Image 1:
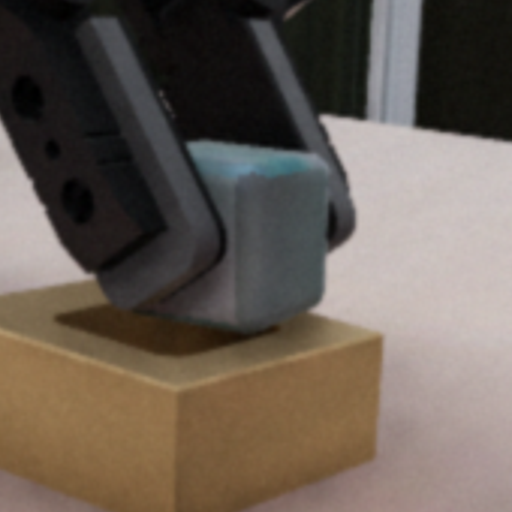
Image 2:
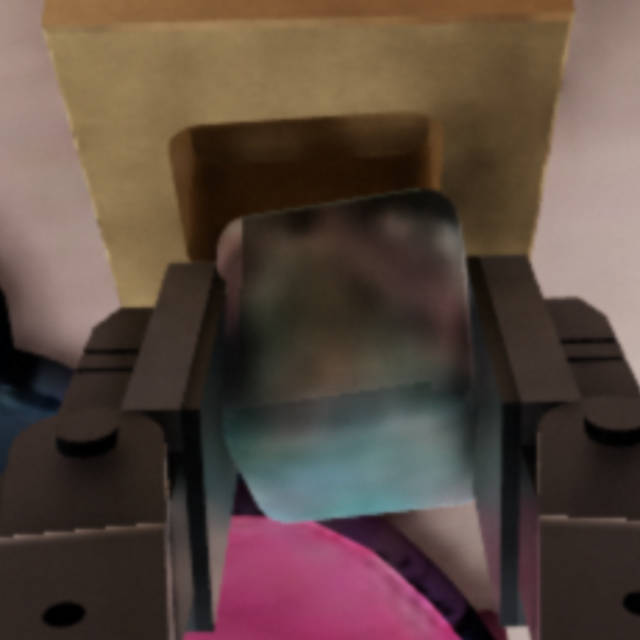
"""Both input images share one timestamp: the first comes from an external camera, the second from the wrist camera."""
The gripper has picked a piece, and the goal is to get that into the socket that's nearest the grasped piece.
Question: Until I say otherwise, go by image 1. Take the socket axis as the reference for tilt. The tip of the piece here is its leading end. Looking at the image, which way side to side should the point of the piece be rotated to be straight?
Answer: Left
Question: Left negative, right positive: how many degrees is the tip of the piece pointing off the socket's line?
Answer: 2.3°
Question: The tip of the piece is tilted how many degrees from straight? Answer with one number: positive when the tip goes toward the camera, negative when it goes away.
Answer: +1.9°
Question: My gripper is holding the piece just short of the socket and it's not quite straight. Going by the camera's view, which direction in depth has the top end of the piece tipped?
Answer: Away from the camera
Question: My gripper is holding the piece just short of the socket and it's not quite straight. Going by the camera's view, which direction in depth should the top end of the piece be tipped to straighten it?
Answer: Toward the camera
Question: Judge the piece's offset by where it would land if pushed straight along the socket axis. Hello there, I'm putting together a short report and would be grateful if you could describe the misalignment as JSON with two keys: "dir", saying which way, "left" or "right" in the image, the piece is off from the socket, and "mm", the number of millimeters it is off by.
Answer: {"dir": "right", "mm": 8.8}
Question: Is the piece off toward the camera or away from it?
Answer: toward
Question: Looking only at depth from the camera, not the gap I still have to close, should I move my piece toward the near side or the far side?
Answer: Toward the far side.
